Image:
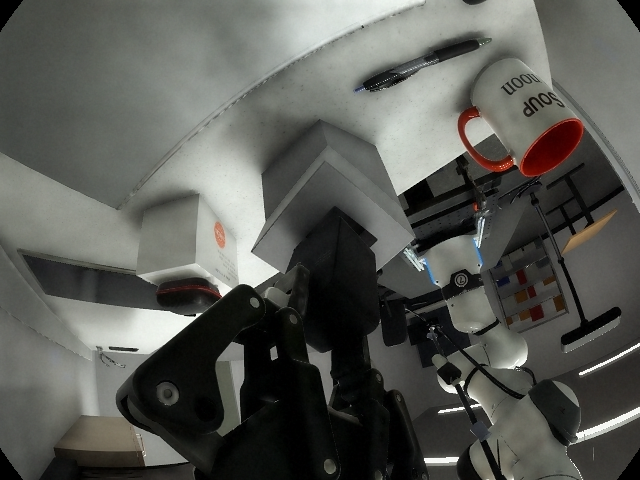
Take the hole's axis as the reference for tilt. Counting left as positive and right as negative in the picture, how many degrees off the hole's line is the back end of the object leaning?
3°
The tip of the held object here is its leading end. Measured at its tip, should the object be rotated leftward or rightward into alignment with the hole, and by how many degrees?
Leftward, 3°
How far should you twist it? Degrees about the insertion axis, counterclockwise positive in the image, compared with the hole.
+9
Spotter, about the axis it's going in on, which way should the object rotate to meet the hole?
Counterclockwise
